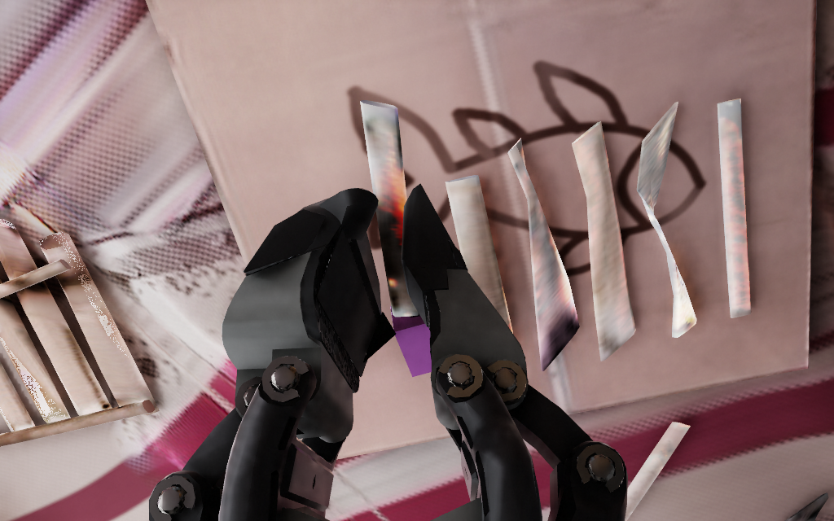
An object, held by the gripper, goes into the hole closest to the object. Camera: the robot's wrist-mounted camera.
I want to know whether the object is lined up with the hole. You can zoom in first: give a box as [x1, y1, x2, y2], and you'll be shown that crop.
[340, 230, 470, 360]
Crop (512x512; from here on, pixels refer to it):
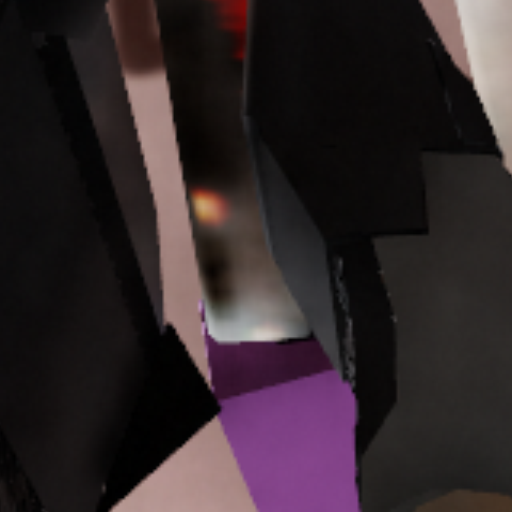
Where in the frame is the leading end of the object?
(263, 333)
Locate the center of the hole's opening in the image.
(317, 321)
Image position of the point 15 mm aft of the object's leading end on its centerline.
(245, 182)
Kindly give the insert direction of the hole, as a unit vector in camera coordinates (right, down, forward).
[0.24, 0.72, 0.65]
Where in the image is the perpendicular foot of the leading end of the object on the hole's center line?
(312, 306)
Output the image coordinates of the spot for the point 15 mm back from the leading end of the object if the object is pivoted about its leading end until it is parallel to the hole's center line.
(212, 199)
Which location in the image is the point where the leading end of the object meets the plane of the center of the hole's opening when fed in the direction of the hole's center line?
(269, 348)
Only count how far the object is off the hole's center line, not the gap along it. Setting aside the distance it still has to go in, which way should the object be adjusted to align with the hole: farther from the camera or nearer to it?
Farther
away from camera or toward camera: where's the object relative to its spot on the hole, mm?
toward camera, 0.9 mm
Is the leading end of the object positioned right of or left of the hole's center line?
left
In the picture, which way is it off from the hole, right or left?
left
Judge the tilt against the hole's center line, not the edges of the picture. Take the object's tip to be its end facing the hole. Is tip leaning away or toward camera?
toward
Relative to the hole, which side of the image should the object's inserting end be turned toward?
Right
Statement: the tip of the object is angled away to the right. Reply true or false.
false
